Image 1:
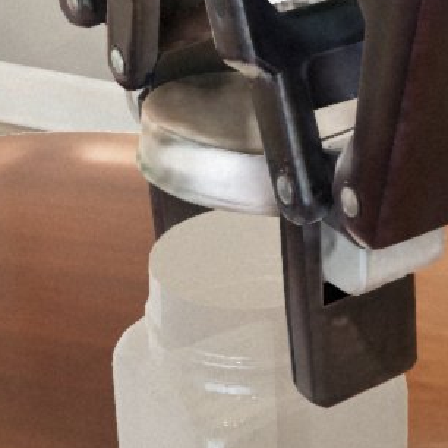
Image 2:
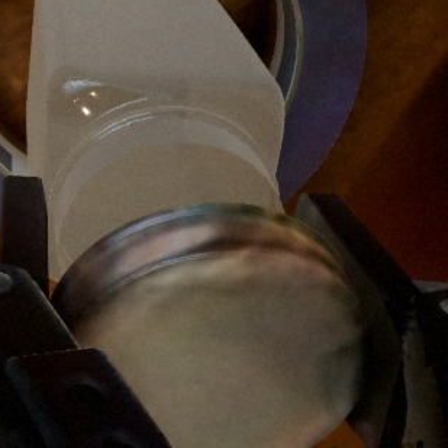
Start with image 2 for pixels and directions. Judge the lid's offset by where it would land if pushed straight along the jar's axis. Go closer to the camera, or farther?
Closer.
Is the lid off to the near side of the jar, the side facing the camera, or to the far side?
far
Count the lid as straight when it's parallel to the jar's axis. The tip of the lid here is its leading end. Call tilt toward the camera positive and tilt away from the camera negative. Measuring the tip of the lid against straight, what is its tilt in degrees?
+9°
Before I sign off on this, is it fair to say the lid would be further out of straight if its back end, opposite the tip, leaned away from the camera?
Yes
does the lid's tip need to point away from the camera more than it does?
yes
